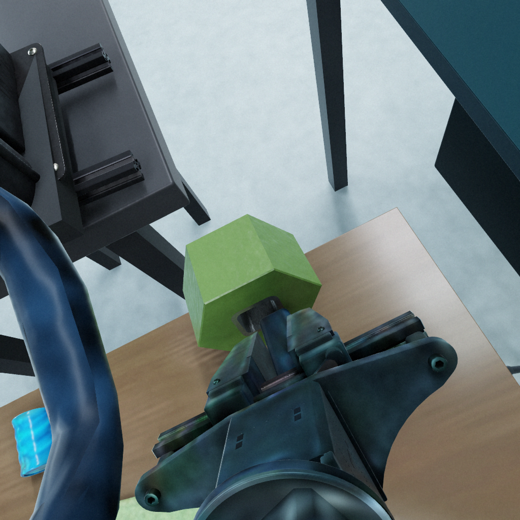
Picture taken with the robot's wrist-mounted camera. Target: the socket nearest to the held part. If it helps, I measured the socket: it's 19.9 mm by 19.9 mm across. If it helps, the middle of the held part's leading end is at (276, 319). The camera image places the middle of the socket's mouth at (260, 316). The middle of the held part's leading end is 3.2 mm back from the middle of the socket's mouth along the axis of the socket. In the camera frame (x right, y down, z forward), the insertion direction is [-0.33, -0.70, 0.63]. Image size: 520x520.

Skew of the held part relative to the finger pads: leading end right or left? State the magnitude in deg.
left, 0.1°
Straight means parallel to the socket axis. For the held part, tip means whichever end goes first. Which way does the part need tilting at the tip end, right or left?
Left
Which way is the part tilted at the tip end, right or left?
Right
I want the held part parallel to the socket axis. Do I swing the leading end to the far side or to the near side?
near side
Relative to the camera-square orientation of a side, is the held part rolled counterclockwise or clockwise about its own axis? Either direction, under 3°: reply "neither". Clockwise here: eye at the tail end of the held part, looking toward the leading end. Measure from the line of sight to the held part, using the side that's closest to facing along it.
counterclockwise
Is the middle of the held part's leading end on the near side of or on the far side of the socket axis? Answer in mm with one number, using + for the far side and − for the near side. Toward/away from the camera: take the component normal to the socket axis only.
2.8
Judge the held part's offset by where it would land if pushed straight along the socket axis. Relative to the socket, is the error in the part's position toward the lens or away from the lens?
Away from the lens
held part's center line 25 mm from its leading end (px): (292, 362)
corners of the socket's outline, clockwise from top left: (234, 316), (272, 297), (283, 316), (248, 334)
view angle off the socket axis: 58.2°
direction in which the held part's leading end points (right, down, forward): [-0.26, -0.65, 0.71]
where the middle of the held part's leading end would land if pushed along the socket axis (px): (274, 314)
